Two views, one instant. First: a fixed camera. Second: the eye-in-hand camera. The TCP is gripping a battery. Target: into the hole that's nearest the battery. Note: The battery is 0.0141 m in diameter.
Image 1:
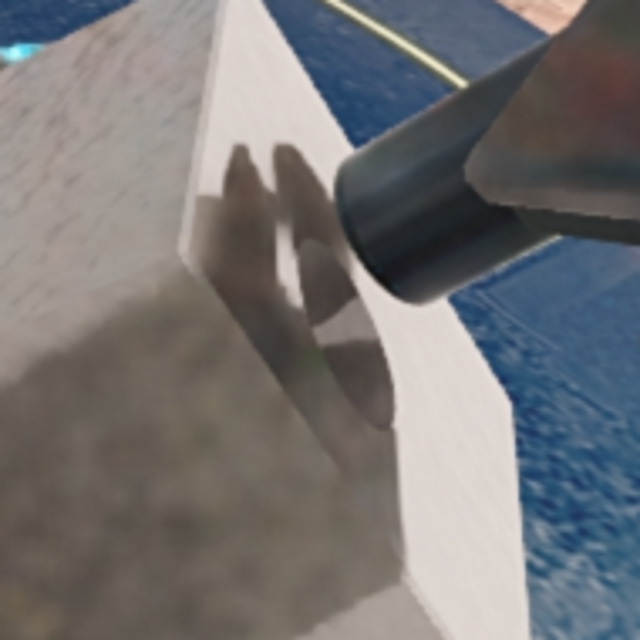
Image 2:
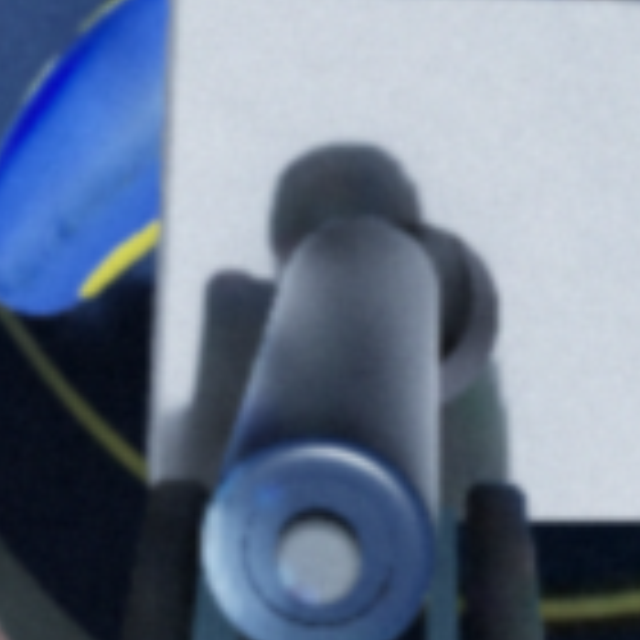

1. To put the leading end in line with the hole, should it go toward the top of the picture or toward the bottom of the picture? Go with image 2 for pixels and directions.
Down
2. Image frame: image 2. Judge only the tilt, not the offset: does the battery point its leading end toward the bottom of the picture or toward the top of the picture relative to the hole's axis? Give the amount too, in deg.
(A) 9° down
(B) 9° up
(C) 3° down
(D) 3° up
B
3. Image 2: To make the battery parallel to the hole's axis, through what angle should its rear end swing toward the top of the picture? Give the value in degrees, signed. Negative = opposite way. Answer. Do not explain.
9
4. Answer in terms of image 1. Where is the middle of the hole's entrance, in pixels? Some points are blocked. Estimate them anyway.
(347, 333)
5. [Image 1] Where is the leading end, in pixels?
(384, 232)
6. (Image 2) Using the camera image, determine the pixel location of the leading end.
(360, 292)
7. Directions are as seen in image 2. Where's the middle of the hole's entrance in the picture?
(409, 316)
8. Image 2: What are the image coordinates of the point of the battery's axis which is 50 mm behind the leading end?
(315, 561)
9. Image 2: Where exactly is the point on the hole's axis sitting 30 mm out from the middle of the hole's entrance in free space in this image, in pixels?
(479, 383)
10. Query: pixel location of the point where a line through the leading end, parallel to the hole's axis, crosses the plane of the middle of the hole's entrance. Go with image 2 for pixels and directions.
(351, 281)
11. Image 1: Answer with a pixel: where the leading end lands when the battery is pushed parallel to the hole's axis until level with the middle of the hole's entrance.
(315, 262)
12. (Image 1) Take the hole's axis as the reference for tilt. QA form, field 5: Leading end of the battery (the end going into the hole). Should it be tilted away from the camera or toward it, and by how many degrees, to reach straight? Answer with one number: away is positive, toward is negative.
-14°
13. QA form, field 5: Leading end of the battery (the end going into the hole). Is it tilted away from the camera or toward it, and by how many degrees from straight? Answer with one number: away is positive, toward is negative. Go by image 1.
14°
